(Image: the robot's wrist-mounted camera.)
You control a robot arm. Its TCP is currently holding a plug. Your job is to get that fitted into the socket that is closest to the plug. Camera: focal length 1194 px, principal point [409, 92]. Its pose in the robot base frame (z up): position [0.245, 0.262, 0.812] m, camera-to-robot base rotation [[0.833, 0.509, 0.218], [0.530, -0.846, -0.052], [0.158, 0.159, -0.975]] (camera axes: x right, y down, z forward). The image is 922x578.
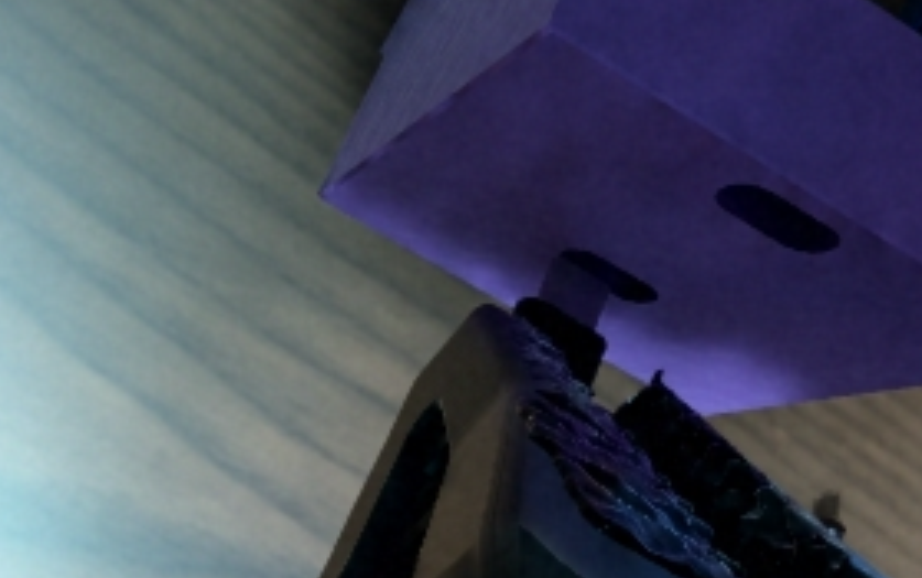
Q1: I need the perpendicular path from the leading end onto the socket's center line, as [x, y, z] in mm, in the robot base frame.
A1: [2.6, 0.9, 1.4]

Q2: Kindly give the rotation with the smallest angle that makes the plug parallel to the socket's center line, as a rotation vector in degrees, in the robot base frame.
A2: [-1, 1, 2]

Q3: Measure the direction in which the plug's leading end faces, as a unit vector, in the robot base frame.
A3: [0.03, 0.86, -0.51]

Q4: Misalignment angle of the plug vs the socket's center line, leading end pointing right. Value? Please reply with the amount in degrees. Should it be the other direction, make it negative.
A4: 2

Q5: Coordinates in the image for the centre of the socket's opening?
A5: [608, 276]

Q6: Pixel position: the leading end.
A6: [581, 273]

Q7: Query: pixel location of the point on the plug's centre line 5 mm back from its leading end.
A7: [567, 309]

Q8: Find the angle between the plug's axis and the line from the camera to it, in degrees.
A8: 67°

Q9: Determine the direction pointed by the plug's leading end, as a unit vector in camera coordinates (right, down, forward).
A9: [0.40, -0.79, 0.46]

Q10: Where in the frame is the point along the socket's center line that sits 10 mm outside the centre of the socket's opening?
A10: [582, 352]

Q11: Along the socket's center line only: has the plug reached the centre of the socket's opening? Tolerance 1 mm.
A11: Yes

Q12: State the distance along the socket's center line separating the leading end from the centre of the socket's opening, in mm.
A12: 0.6 mm

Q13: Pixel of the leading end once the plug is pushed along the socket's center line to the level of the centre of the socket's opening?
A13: [583, 268]

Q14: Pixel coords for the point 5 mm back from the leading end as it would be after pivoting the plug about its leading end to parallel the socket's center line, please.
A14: [569, 309]
